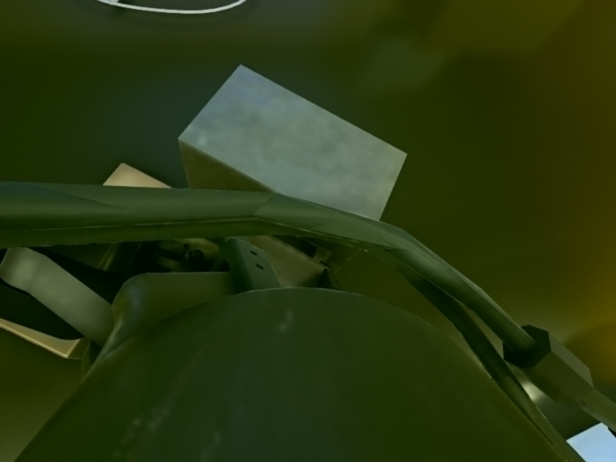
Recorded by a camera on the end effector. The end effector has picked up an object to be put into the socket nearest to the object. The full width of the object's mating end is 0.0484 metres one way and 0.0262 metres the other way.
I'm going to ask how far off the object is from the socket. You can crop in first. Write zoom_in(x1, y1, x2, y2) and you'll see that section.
zoom_in(200, 70, 440, 310)
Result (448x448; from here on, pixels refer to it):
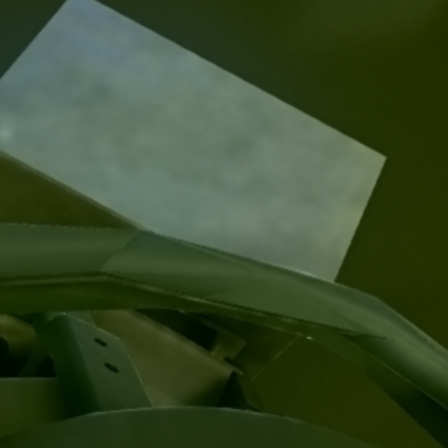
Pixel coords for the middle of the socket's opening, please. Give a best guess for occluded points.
(135, 310)
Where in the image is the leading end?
(158, 336)
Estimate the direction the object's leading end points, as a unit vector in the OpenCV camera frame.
[0.42, -0.83, 0.38]
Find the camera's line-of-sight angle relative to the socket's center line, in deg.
69
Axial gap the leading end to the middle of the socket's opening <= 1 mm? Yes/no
No
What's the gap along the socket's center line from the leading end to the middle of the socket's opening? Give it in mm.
10.3 mm
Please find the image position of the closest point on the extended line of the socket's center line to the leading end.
(119, 338)
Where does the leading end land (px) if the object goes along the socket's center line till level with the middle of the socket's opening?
(174, 306)
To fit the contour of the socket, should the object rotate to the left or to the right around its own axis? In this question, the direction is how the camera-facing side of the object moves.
Left
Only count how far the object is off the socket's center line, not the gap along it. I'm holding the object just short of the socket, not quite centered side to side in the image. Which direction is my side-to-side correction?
Leftward.
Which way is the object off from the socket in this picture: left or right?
right
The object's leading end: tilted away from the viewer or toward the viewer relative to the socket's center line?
Toward
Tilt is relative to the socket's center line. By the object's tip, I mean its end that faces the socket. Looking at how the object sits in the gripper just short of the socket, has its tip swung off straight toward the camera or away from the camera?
Its tip has swung 3° toward the camera.
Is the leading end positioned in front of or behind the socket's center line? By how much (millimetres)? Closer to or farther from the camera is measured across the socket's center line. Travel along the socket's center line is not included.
17.8 mm in front
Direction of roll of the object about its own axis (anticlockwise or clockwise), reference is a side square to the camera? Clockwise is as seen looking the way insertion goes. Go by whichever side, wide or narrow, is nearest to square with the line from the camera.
Clockwise
